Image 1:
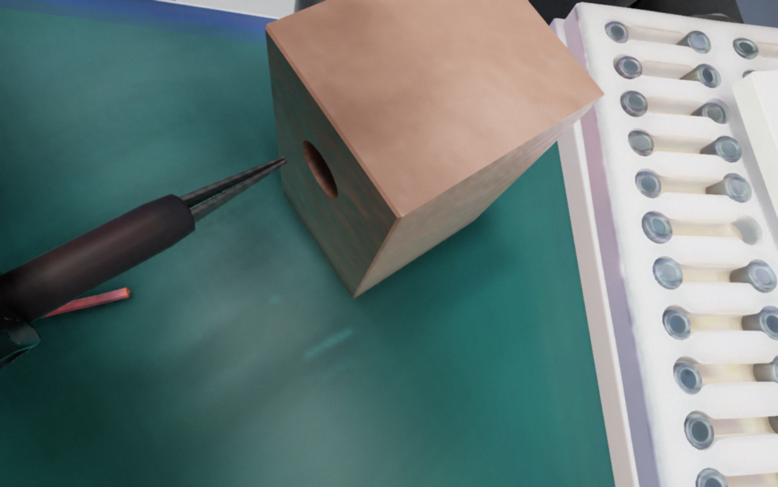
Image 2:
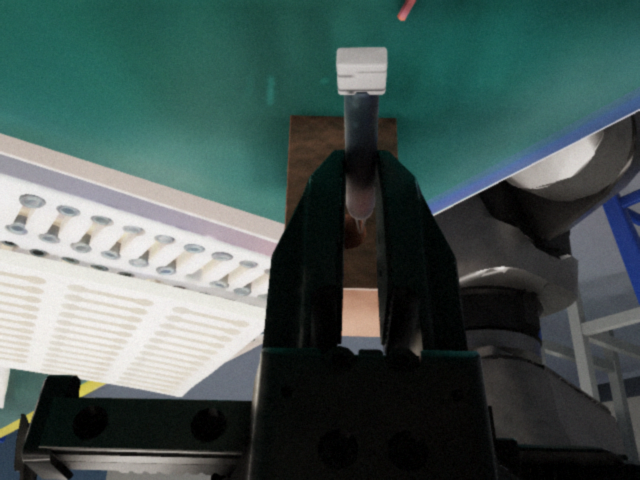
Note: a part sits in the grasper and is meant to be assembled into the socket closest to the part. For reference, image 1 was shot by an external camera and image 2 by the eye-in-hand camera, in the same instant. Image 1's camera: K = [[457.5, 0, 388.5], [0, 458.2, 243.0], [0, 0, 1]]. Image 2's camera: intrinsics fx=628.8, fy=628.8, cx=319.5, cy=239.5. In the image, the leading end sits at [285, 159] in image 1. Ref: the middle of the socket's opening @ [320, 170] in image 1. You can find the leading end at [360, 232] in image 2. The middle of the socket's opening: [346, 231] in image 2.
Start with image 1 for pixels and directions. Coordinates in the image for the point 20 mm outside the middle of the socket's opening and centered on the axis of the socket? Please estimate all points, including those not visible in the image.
[236, 214]

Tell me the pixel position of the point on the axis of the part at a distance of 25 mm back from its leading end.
[172, 217]

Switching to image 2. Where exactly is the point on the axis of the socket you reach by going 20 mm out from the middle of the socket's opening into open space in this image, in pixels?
[350, 203]

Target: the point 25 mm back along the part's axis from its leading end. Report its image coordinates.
[360, 206]

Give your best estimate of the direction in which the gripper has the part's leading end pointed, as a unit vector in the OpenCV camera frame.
[0.06, 0.32, 0.95]

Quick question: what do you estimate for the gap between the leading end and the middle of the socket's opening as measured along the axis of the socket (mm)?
5.8

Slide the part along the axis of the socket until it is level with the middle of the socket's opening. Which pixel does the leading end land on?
[359, 239]

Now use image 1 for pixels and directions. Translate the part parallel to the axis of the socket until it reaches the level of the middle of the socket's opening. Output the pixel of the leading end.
[309, 147]

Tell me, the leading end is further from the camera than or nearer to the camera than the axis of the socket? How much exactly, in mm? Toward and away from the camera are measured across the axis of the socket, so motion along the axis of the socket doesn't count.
1.2 mm nearer

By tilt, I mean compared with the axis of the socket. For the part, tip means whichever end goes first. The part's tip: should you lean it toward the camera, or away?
toward

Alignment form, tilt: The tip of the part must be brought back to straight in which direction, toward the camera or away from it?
The tip must be brought back 9° toward the camera.

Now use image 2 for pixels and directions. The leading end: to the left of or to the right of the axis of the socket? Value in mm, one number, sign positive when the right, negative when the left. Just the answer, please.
4.9
